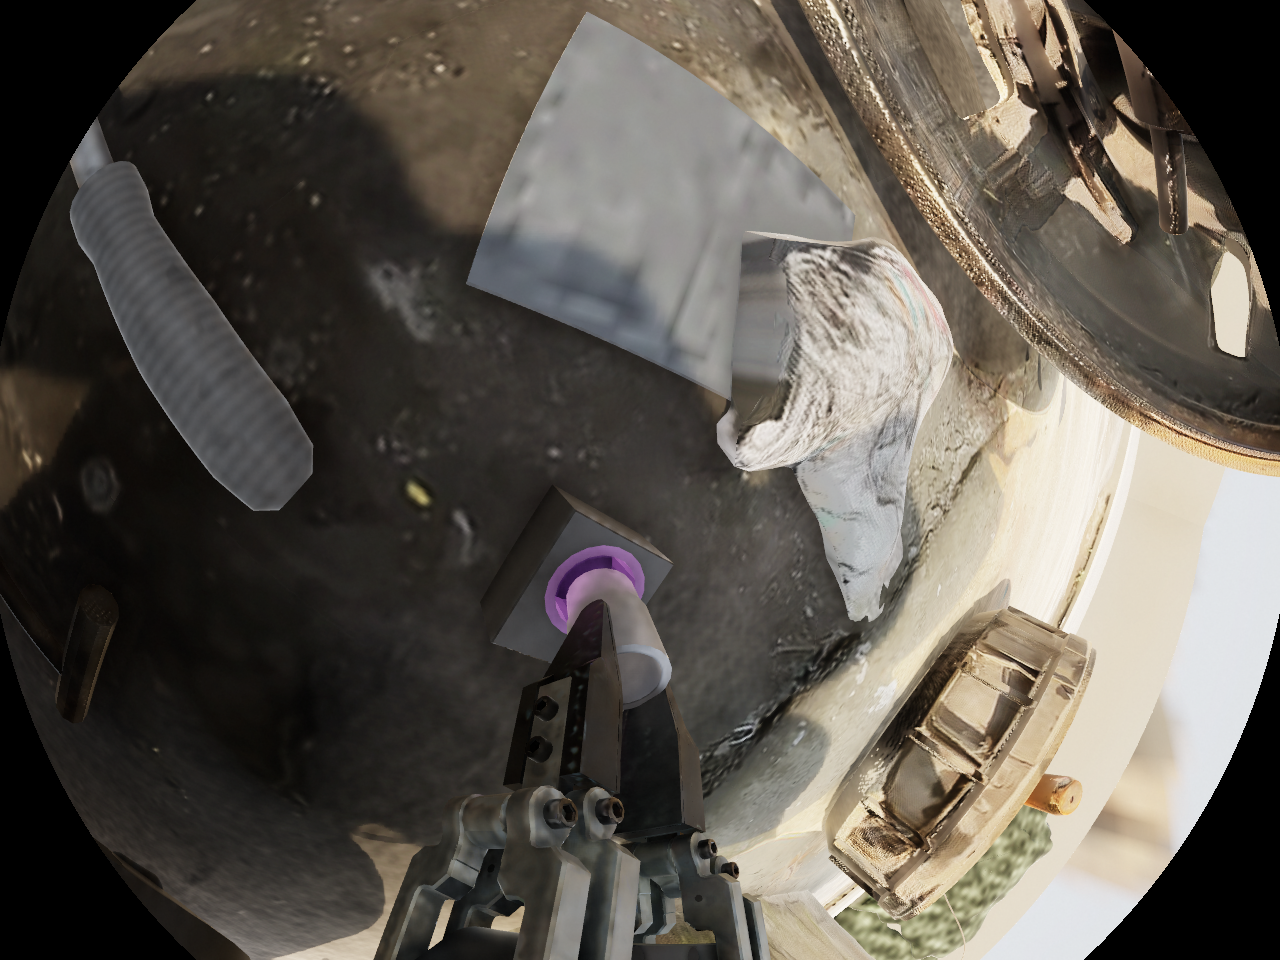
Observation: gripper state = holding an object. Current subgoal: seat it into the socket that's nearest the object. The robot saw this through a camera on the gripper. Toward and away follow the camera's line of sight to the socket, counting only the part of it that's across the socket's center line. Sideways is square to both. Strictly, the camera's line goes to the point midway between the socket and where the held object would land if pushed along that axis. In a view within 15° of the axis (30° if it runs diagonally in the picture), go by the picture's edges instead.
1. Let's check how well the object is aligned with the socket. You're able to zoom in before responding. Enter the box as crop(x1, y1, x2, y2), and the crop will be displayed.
crop(530, 480, 740, 690)
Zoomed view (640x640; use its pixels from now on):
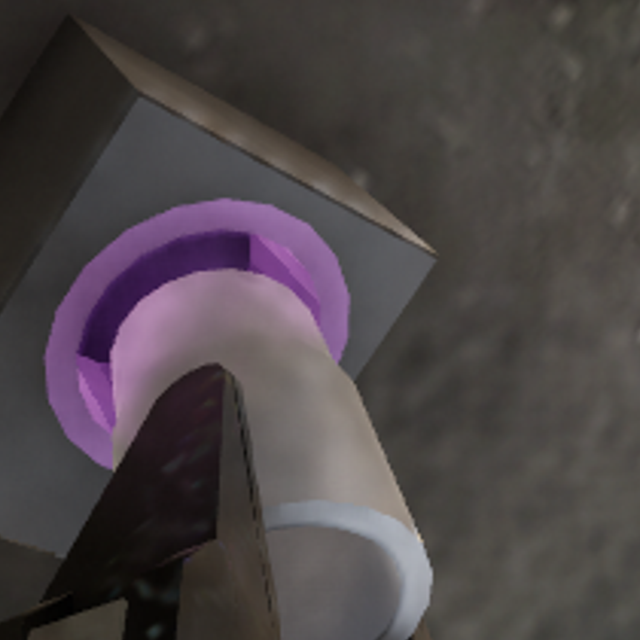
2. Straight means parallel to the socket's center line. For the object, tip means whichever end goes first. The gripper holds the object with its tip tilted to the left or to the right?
The tip is tilted to the right.
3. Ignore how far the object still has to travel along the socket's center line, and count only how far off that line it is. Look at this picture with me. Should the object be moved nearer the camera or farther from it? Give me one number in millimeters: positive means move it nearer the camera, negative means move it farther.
-3 mm
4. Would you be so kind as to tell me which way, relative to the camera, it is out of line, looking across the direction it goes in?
Toward the camera
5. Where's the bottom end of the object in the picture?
(215, 357)
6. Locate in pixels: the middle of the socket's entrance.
(202, 347)
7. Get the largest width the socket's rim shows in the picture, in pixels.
259 px
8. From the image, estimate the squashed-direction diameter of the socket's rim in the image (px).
207 px
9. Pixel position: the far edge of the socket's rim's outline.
(261, 427)
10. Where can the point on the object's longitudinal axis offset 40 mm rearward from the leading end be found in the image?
(289, 609)
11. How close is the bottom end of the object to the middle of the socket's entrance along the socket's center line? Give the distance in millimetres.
7 mm
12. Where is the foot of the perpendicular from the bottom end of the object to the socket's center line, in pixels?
(223, 376)
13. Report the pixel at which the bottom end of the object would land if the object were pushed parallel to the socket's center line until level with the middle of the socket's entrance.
(194, 328)
